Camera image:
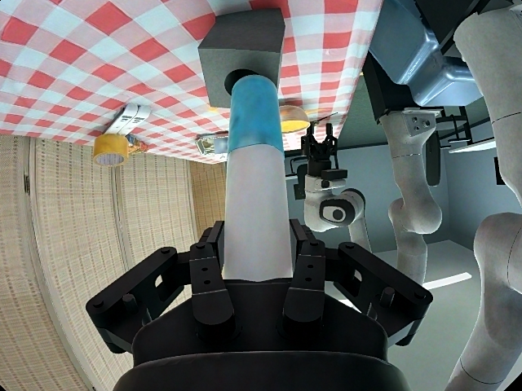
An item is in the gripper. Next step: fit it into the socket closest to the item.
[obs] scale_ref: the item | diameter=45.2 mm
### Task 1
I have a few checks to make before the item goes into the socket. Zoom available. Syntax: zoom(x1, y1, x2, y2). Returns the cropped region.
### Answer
zoom(140, 0, 410, 270)
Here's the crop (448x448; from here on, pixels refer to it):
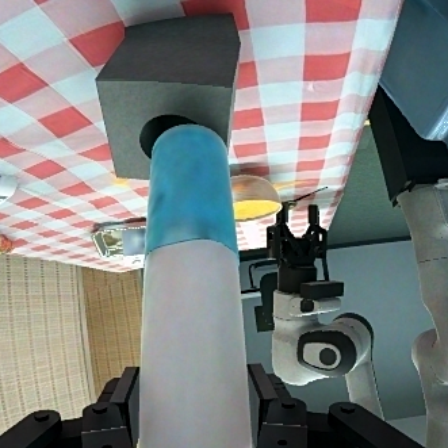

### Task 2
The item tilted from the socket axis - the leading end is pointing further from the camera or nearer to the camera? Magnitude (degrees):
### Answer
further, 5°

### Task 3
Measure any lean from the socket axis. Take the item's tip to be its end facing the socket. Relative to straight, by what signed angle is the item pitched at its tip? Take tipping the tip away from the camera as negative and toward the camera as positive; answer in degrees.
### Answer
-5°

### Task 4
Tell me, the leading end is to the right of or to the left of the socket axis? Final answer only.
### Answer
right

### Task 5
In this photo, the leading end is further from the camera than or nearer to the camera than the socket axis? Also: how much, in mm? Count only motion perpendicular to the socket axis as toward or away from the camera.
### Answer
nearer, 2.5 mm

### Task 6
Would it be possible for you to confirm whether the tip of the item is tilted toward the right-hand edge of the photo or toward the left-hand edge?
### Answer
It is tilted toward the left-hand edge.

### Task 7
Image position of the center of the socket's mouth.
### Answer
[174, 143]

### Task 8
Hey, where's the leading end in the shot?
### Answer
[189, 151]

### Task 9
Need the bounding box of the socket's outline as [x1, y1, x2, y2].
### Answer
[139, 114, 211, 168]

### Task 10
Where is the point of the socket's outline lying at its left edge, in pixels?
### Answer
[138, 134]

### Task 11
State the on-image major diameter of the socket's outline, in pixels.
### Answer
73 px

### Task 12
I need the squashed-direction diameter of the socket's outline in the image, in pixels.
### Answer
53 px

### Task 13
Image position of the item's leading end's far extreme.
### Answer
[182, 175]

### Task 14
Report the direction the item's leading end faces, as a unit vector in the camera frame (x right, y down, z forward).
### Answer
[-0.03, -0.91, 0.41]

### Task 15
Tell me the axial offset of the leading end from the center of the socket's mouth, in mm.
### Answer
6.1 mm

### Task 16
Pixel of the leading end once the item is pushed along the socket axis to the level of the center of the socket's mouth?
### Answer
[190, 144]
